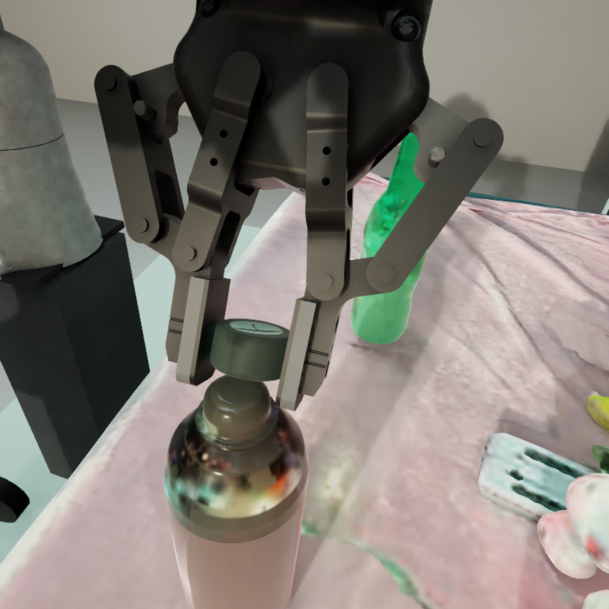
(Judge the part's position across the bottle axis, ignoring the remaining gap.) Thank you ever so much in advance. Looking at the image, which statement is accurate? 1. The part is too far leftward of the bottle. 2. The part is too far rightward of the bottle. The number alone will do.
2
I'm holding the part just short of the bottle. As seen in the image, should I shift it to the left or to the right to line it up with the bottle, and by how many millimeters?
To the left, 5 mm
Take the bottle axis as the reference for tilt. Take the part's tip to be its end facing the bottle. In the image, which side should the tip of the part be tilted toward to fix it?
Right
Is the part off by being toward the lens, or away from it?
Toward the lens, 2 mm.
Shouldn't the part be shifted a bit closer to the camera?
No
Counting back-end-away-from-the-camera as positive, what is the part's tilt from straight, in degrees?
26 degrees
